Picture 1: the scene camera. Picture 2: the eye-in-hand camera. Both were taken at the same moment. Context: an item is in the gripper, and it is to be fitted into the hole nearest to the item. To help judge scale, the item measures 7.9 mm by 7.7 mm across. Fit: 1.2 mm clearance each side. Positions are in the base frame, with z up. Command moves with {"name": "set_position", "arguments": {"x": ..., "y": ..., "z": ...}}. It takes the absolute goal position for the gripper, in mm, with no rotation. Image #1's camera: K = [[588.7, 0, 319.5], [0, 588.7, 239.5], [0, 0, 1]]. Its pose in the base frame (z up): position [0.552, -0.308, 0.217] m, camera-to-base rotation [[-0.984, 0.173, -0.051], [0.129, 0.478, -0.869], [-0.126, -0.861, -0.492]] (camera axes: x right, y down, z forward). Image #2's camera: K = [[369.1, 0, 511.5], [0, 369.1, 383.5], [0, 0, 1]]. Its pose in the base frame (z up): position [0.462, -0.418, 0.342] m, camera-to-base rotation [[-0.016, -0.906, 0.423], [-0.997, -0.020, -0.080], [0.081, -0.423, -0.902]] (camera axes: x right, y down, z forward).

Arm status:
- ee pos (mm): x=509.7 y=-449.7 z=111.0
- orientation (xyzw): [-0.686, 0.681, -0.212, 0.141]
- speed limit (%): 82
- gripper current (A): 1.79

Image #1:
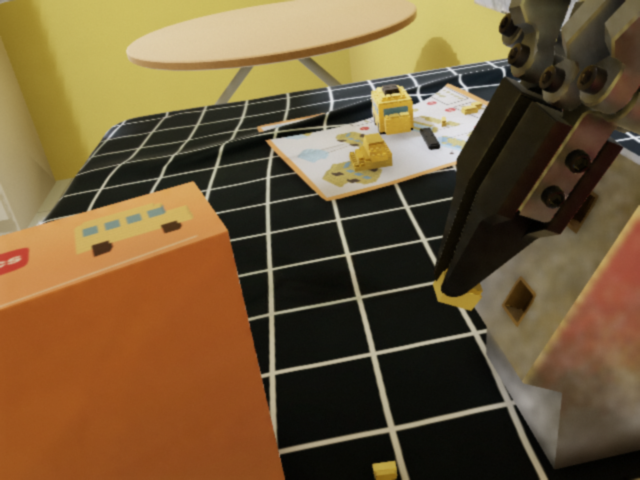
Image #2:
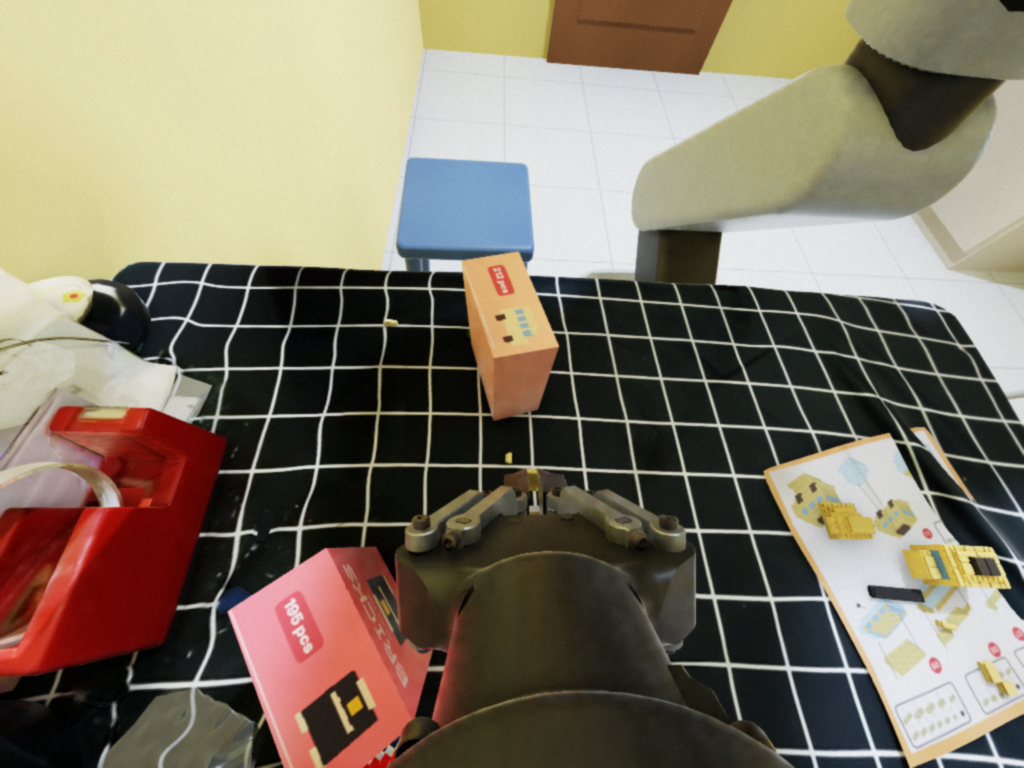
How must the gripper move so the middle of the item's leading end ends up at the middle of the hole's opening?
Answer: {"name": "set_position", "arguments": {"x": 494.9, "y": -451.2, "z": 103.9}}
